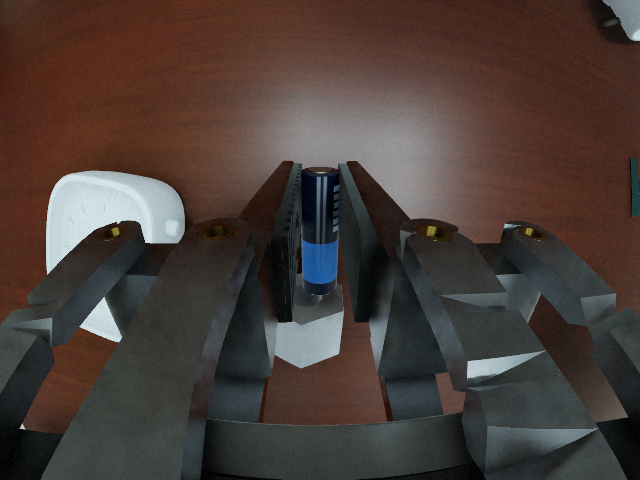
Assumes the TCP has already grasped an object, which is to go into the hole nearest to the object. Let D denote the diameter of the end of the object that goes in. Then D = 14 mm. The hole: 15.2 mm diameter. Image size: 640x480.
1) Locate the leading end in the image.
(319, 289)

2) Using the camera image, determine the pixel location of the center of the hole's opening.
(303, 295)

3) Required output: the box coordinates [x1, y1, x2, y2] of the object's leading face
[304, 280, 335, 298]

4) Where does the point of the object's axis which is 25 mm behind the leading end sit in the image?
(319, 234)

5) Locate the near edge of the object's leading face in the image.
(319, 298)

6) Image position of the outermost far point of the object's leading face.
(319, 280)

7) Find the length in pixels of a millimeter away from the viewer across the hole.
1.4

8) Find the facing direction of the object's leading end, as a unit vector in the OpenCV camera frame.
[-0.01, 0.90, 0.43]

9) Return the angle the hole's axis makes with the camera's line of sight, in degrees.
53

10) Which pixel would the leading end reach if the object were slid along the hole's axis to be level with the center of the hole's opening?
(319, 295)

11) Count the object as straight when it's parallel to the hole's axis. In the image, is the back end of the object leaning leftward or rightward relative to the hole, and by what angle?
Leftward, 2°

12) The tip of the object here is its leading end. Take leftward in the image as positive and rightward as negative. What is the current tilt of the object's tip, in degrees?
-2°

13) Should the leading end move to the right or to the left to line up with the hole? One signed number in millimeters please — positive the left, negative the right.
+6.4

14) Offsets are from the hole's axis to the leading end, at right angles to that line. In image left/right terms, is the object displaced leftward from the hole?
No

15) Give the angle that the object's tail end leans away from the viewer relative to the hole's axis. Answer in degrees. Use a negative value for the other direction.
+1

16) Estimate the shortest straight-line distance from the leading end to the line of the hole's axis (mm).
6.4
